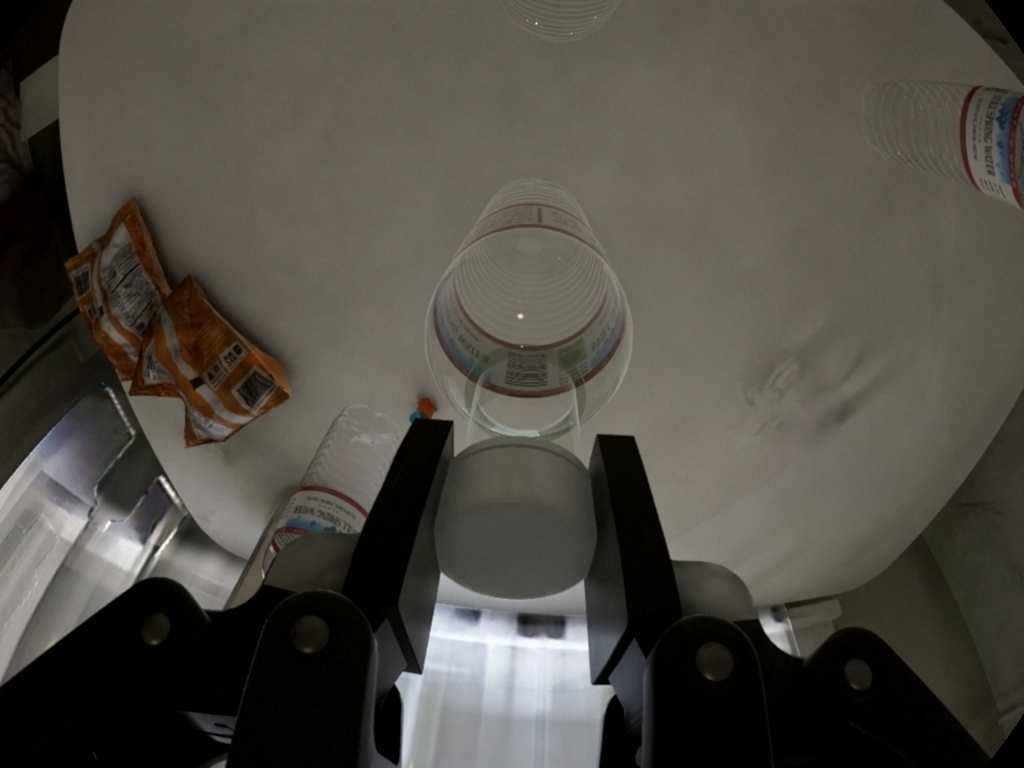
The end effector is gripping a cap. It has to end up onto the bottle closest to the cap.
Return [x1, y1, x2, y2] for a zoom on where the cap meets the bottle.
[390, 300, 770, 680]
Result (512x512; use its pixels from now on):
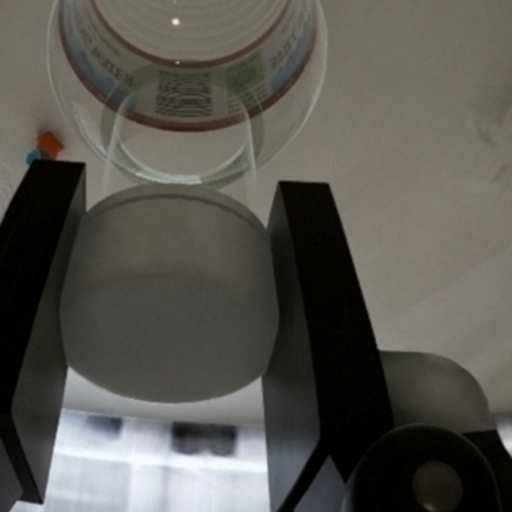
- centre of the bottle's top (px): (182, 135)
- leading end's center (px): (170, 264)
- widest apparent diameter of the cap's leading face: 205 px
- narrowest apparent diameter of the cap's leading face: 144 px
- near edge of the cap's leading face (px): (174, 181)
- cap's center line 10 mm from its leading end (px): (167, 319)
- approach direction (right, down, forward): [0.05, -0.57, 0.82]
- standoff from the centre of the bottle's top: 30 mm
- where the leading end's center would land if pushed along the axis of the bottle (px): (178, 135)
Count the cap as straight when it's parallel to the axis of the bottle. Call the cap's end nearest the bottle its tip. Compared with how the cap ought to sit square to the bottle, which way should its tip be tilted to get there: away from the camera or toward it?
Toward it
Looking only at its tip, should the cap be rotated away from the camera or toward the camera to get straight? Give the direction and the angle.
Toward the camera, 6°
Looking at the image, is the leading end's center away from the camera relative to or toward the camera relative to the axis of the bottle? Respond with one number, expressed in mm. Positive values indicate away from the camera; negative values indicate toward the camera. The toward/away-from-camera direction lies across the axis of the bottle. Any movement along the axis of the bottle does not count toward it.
0
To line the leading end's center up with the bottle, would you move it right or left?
right
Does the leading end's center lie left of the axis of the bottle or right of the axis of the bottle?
left
